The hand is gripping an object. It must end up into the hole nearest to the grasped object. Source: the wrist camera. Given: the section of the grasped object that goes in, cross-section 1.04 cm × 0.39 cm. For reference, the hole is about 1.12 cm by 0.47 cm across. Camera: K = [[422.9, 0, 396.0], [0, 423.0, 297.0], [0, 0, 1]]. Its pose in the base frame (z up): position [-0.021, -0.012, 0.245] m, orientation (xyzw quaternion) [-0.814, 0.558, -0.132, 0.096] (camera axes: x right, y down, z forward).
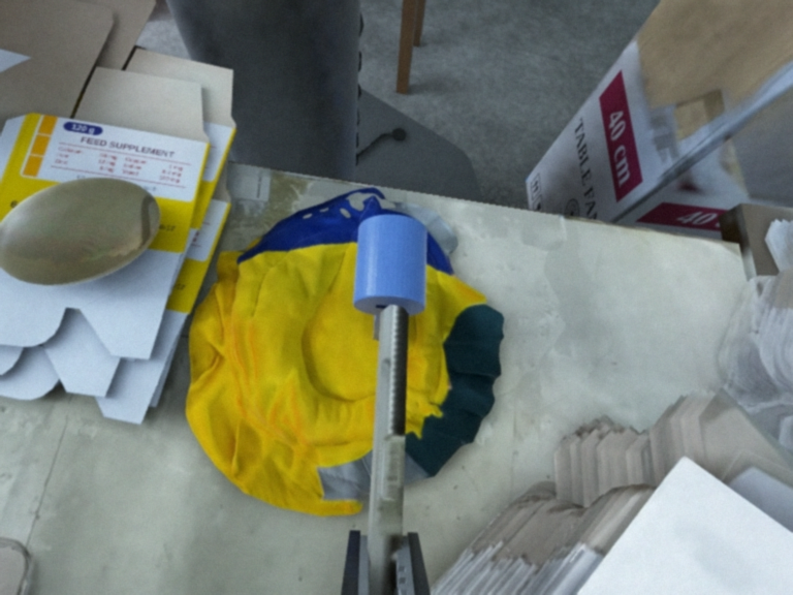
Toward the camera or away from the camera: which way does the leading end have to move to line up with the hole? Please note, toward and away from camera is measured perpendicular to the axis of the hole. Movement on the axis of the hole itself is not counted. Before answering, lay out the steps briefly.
Leading end at (394, 307), hole at (389, 307)
Gap along the axis ≈ 2.2 mm
Pushed straight in, it lands at (395, 301)
Its miss has a component of 5.7 px toward the camera
Scale that way ≈ 0.72 px/mm
Offset = 5.7 / 0.72 = 7.9 mm
Answer: Away

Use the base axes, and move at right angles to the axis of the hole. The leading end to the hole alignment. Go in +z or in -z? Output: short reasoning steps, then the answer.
Move right ≈ -2.3 mm, along [0.31, -0.95, 0.08]
Move away from the camera ≈ 7.9 mm, along [0.03, -0.08, -1.00]
z: -2.3 × 0.08 + 7.9 × -1.0 = -8.1 mm
Answer: -z

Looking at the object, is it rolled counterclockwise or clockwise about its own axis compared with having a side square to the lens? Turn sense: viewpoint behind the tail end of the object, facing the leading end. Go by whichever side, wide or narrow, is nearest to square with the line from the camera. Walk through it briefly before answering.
Across its leading end, its midline runs from (385, 305) to (404, 309)
Square to the camera, that would run from (384, 306) to (405, 307)
So it's rolled about 20° clockwise
Answer: Clockwise

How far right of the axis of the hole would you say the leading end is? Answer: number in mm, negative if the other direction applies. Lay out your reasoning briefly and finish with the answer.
Leading end at (394, 307), hole at (389, 307)
Gap along the axis ≈ 2.2 mm
Pushed straight in, it lands at (395, 301)
Its miss has a component of 5.7 px right
Scale that way ≈ 2.47 px/mm
Offset = 5.7 / 2.47 = 2.3 mm
Answer: 2.3

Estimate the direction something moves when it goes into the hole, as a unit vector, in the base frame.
[0.95, 0.31, 0.00]

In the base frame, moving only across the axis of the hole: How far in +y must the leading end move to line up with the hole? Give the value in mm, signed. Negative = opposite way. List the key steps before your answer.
Move right ≈ -2.3 mm, along [0.31, -0.95, 0.08]
Move away from the camera ≈ 7.9 mm, along [0.03, -0.08, -1.00]
y: -2.3 × -0.95 + 7.9 × -0.08 = 1.6 mm
Answer: 1.6

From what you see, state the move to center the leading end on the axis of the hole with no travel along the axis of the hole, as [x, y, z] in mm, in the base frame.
[-0.5, 1.6, -8.0]

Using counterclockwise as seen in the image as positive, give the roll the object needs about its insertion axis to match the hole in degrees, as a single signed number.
15

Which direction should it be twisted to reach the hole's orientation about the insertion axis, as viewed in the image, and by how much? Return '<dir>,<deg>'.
counterclockwise,15

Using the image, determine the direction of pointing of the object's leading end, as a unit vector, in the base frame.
[0.95, 0.30, -0.09]

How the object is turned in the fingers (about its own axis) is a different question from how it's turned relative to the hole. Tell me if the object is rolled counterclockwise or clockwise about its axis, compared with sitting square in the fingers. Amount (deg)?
Clockwise, 16 degrees

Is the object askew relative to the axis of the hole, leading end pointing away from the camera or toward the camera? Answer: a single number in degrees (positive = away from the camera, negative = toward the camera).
5

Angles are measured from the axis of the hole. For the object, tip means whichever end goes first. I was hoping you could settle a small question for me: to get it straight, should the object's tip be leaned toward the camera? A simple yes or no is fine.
Yes
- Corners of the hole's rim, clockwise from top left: (376, 304), (403, 306), (401, 309), (375, 308)
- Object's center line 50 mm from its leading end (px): (389, 440)
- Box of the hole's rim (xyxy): [375, 304, 403, 309]
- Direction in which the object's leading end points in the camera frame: [0.04, -0.92, 0.40]
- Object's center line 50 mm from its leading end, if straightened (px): (389, 441)
